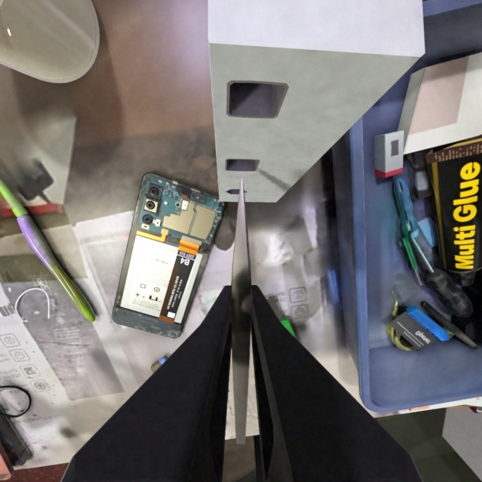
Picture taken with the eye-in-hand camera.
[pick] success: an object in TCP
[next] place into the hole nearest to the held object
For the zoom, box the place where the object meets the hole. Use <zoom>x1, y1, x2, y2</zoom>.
<zoom>190, 120, 320, 250</zoom>
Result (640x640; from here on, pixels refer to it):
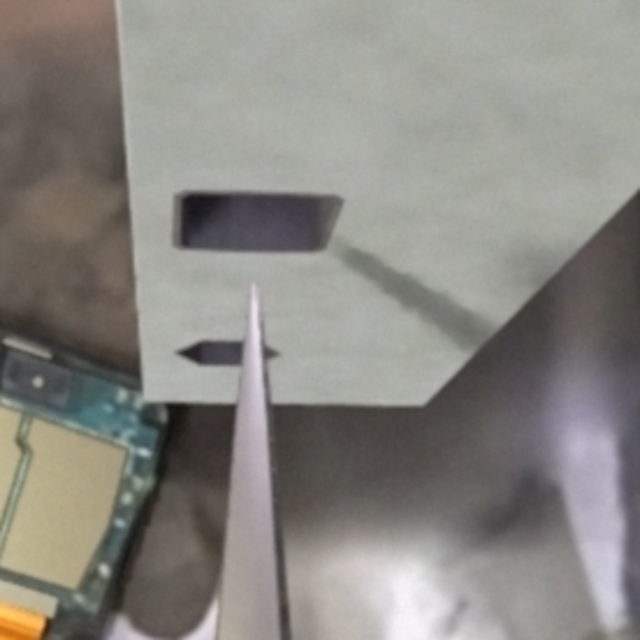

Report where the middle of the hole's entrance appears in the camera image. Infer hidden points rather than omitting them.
(254, 224)

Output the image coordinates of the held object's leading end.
(255, 284)

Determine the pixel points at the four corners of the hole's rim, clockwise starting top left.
(181, 192), (337, 196), (317, 251), (179, 248)

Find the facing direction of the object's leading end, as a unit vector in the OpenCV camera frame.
[0.00, -0.99, -0.17]

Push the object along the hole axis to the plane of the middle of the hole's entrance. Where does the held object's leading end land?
(255, 203)

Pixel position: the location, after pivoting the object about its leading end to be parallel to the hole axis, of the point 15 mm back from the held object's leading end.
(255, 455)

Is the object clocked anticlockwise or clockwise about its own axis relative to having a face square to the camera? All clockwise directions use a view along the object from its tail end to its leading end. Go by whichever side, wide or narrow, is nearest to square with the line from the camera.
Anticlockwise

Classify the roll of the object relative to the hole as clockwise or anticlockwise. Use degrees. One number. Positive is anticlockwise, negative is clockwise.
12

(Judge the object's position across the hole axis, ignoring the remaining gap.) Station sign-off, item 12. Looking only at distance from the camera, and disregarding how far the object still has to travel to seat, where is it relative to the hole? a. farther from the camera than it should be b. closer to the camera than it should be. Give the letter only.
b

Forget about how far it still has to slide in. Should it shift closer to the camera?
No

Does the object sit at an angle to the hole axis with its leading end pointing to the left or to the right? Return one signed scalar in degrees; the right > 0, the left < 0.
1

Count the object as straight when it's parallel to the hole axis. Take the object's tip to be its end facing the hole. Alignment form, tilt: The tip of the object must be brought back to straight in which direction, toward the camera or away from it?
The tip must be brought back 13° away from the camera.

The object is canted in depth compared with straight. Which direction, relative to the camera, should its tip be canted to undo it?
Away from the camera

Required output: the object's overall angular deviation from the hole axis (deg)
13

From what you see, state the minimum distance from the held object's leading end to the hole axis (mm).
5
